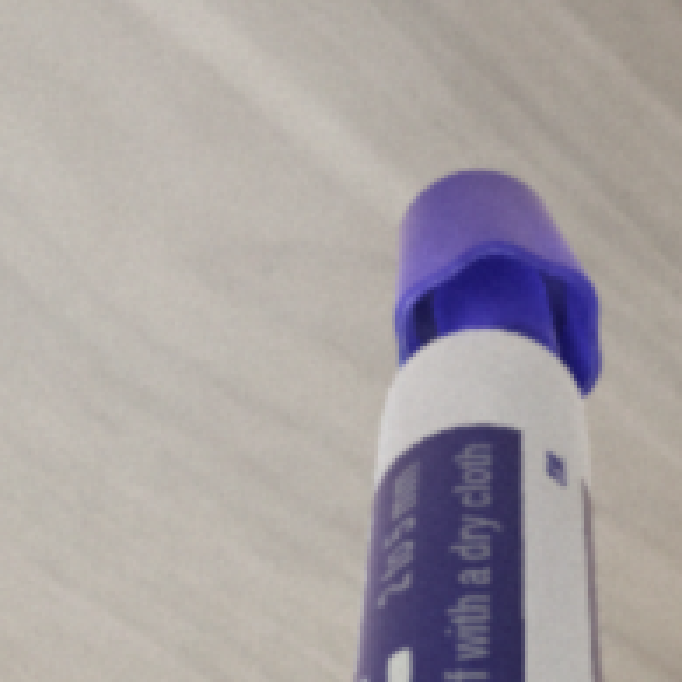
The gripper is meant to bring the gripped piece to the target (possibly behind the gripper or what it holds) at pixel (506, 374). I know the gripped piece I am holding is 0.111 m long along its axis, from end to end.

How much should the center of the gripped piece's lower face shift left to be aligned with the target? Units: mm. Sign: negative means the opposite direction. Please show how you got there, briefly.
Leading end at (484, 418), target at (506, 374)
Gap along the axis ≈ 7.4 mm
Pushed straight on, it lands at (476, 378)
Its miss has a component of 29.9 px left
Scale that way ≈ 11.4 px/mm
Offset = 29.9 / 11.4 = 2.6 mm
So: -2.6

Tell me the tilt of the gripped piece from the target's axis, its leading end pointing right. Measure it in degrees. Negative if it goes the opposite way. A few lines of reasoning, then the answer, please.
Leading end at (484, 418)
30 mm back along its center line: (480, 607)
If it were straight, that would be at (522, 609)
The difference has a component of 40.7 px left
At about 13.57 px/mm, that's 40.7 / 13.57 = 3.0 mm
Its rear end leans asin(3.0 / 30) = 6° that way, so its leading end points right
So: 6
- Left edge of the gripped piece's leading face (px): (386, 434)
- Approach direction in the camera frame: [-0.13, -0.51, 0.85]
